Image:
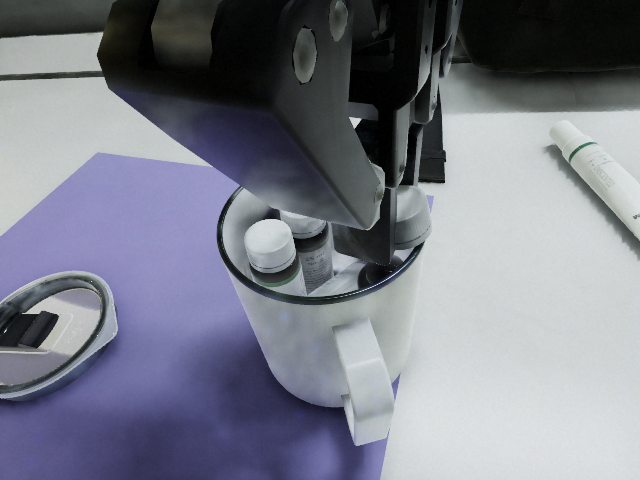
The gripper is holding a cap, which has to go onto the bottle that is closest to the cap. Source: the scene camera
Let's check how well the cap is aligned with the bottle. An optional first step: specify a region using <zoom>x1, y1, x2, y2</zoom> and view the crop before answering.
<zoom>310, 190, 450, 330</zoom>
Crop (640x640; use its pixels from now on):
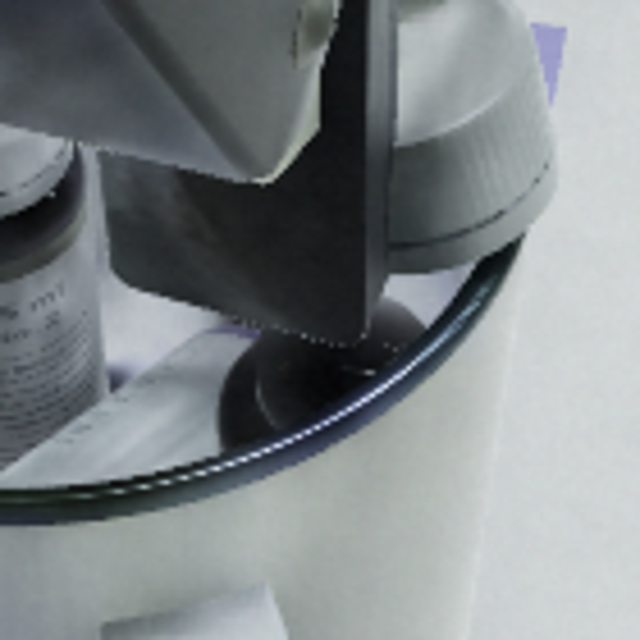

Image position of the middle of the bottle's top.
[344, 353]

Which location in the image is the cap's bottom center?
[425, 182]

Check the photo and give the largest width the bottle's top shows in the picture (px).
180

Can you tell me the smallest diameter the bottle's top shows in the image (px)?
138

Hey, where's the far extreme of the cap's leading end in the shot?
[430, 96]

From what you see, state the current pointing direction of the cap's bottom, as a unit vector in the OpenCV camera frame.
[0.33, 0.70, 0.63]

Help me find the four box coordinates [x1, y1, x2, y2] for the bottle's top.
[255, 285, 435, 425]

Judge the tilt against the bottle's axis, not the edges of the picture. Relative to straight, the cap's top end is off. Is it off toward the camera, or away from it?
away

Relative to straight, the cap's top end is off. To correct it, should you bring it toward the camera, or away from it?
toward

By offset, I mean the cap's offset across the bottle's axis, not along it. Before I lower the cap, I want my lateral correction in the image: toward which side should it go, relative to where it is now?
The left.

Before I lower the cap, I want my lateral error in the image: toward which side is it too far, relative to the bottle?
The right.

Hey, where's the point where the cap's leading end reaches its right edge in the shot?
[562, 165]

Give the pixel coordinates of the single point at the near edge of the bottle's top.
[338, 424]

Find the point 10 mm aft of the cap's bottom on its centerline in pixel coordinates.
[400, 90]

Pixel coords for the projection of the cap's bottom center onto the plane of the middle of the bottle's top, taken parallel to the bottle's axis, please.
[410, 353]

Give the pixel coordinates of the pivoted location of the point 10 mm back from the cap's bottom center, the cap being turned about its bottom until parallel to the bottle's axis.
[433, 92]

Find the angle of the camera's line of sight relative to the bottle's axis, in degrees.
39

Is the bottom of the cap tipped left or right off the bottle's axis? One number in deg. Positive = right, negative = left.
15

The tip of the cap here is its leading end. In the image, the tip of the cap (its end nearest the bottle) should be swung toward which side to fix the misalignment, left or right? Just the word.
left
